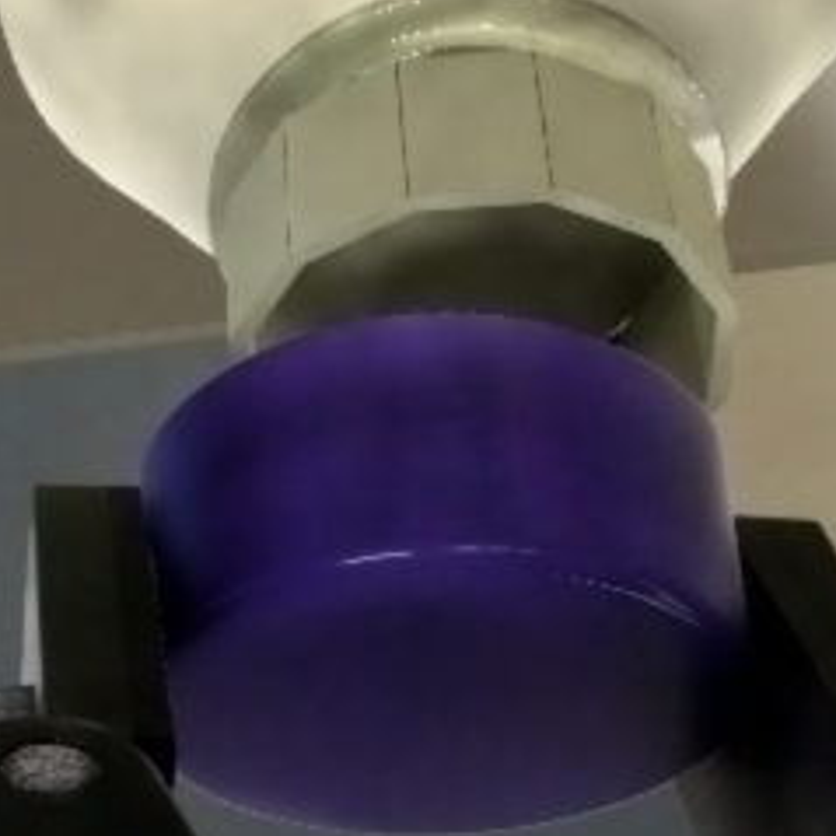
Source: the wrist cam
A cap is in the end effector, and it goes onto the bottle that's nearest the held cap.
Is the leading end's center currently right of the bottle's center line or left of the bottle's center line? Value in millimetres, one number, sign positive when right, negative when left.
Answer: -5
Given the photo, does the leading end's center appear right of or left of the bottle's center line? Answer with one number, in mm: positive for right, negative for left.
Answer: -5
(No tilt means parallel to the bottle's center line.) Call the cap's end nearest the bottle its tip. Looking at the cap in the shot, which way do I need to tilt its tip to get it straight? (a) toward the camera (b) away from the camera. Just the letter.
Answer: b
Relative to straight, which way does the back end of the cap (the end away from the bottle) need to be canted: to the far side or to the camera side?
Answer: Camera side
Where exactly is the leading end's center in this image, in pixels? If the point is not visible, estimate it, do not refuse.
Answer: (419, 484)
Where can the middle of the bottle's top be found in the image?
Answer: (480, 371)
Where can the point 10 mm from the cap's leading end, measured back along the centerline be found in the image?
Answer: (429, 612)
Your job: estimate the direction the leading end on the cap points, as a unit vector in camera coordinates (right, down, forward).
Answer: [0.02, -0.83, 0.56]
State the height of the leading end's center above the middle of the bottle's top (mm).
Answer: 10
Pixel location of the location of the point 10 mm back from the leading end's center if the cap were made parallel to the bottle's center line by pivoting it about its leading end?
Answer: (429, 600)
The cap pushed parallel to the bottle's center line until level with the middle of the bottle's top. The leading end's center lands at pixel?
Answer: (410, 374)
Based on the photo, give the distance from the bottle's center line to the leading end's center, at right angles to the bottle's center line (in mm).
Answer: 5
